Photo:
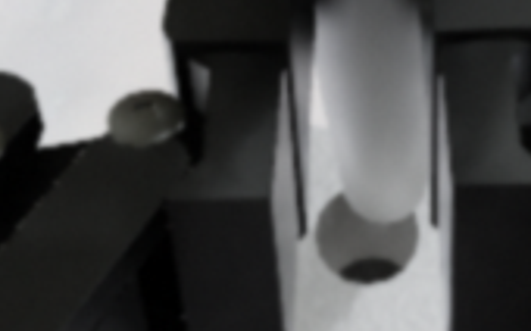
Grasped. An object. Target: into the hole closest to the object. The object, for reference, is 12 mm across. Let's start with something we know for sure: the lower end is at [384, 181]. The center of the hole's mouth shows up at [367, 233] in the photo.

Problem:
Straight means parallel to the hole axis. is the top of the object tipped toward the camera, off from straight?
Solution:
yes

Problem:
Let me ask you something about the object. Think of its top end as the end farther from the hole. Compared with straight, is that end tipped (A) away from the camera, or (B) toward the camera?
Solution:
B

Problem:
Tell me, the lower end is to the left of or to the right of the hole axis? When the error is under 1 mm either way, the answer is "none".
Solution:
Right

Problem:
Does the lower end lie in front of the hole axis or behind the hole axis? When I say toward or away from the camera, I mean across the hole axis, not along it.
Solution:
Behind

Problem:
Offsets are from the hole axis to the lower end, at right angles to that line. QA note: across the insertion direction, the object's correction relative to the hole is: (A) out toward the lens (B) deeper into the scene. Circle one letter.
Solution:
A

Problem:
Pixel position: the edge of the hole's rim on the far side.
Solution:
[364, 184]

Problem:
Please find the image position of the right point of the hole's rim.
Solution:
[419, 230]

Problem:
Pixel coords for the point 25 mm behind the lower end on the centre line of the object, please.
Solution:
[382, 152]

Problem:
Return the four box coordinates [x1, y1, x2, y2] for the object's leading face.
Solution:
[342, 140, 426, 223]

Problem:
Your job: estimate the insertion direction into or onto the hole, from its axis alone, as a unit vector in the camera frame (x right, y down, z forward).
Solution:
[0.00, 0.39, 0.92]

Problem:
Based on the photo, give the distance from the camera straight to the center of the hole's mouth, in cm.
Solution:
24.9 cm

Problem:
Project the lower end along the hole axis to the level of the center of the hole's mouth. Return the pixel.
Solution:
[386, 214]
